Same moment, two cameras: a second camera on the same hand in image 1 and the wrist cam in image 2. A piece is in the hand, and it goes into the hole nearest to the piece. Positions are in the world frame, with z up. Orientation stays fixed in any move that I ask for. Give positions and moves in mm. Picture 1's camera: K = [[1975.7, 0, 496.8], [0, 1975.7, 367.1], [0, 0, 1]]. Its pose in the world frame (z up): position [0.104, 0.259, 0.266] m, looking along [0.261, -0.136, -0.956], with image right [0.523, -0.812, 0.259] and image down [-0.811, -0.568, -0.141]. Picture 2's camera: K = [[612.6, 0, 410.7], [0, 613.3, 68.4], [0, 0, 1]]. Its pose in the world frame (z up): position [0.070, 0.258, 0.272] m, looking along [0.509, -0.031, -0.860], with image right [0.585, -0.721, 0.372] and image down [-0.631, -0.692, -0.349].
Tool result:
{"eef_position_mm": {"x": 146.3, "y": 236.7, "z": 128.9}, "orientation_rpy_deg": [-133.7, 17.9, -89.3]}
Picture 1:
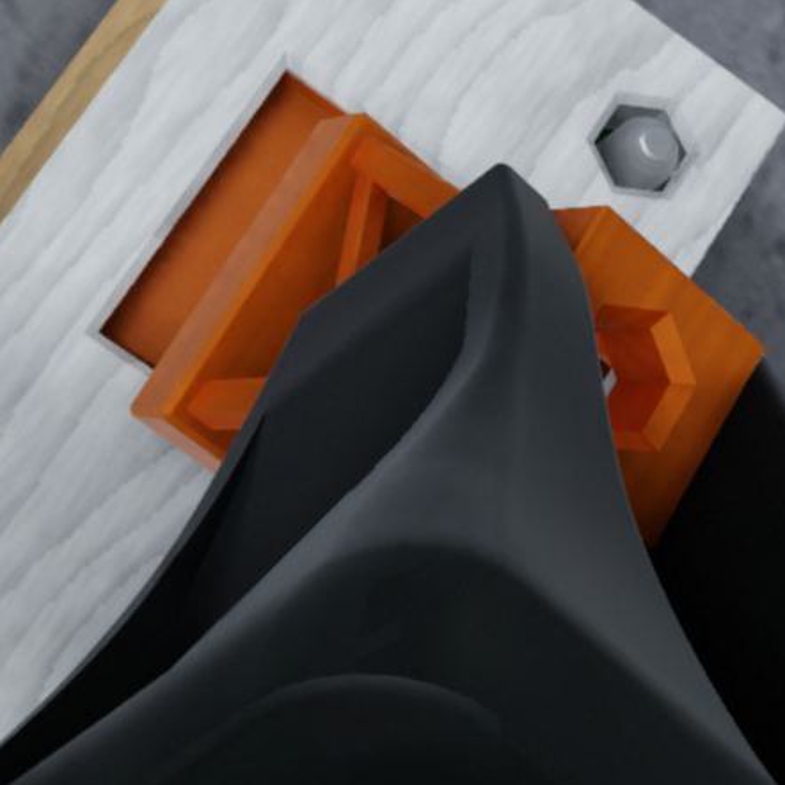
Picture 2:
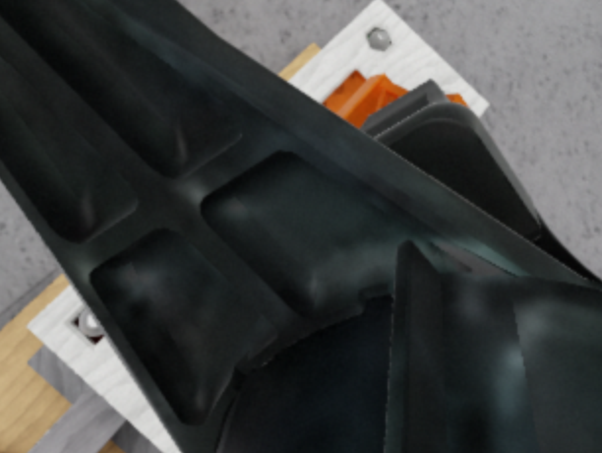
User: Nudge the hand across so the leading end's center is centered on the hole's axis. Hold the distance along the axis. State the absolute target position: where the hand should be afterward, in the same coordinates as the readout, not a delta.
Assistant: {"x": 154.1, "y": 241.0, "z": 128.9}

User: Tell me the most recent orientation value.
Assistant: [-133.7, 17.9, -89.3]
